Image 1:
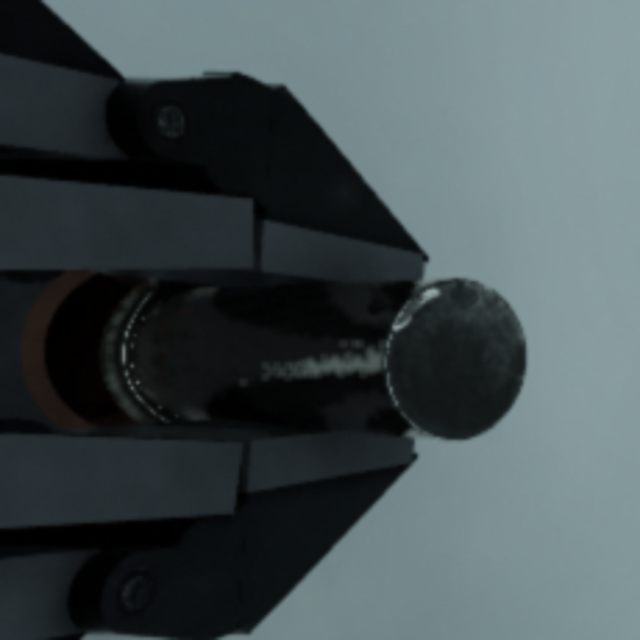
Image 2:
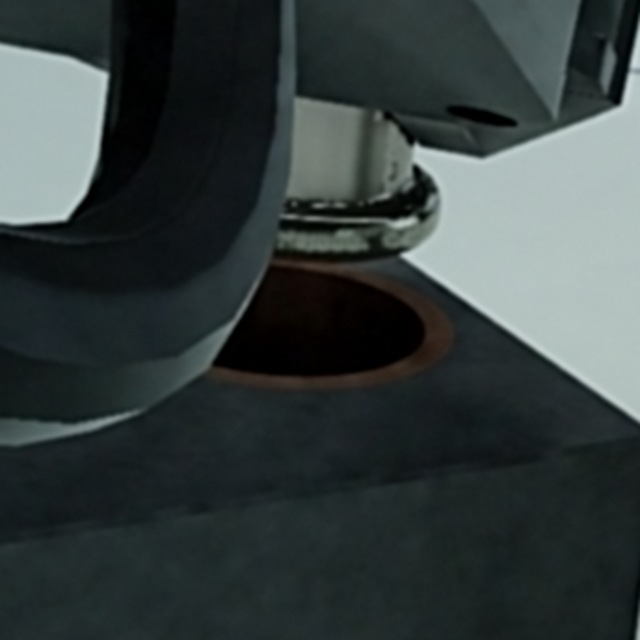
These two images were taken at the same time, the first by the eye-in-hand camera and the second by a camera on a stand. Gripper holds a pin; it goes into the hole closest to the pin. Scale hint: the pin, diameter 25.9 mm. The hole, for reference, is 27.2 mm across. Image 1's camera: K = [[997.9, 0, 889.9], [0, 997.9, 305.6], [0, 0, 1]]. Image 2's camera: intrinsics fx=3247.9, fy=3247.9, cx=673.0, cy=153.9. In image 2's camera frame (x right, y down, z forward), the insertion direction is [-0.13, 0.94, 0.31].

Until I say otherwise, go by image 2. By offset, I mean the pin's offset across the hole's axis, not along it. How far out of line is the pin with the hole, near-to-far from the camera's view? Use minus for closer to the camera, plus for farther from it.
+2.0 mm
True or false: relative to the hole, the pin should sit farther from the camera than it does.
False
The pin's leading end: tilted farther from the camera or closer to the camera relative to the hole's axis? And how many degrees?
0°
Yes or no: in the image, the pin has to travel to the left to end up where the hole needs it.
Yes
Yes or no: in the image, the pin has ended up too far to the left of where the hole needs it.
No
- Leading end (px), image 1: [195, 352]
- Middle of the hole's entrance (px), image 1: [151, 348]
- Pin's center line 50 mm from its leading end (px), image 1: [389, 357]
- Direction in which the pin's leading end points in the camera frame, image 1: [-0.86, 0.01, 0.51]
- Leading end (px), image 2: [297, 218]
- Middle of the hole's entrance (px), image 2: [277, 318]
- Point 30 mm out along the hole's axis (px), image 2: [307, 4]
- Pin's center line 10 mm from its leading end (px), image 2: [308, 114]
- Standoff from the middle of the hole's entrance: 9.1 mm
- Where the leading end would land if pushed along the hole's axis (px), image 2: [288, 311]
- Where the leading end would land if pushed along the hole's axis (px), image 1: [167, 351]
